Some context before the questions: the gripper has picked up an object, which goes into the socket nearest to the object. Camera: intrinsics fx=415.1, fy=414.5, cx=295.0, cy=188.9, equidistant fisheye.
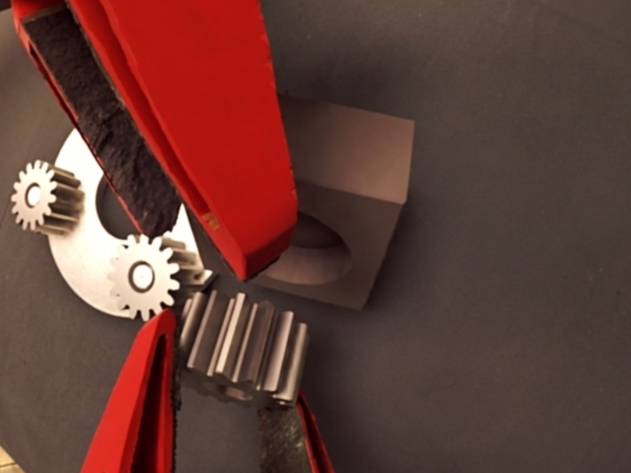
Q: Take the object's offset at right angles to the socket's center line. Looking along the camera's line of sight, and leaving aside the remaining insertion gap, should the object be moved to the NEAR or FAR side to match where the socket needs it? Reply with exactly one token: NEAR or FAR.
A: NEAR
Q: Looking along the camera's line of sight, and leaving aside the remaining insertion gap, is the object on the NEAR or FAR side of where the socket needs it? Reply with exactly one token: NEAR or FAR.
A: FAR
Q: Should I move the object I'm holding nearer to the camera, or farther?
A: I should move it nearer.
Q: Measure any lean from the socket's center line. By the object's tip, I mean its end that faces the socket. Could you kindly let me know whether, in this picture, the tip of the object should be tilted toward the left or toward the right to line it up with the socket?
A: The tip should be tilted toward the right.
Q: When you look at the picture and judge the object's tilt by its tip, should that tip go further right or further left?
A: The tip should go further right.
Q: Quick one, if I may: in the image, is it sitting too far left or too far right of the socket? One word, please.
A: left
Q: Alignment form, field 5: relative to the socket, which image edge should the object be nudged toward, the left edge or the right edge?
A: Right edge
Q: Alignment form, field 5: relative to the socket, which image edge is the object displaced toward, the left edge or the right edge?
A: Left edge
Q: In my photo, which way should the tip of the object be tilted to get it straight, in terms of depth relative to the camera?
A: Toward the camera
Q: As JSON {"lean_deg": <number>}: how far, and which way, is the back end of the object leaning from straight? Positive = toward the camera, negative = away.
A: {"lean_deg": 4}
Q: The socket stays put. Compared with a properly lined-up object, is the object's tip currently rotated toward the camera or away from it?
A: The tip is rotated 4° away from the camera.
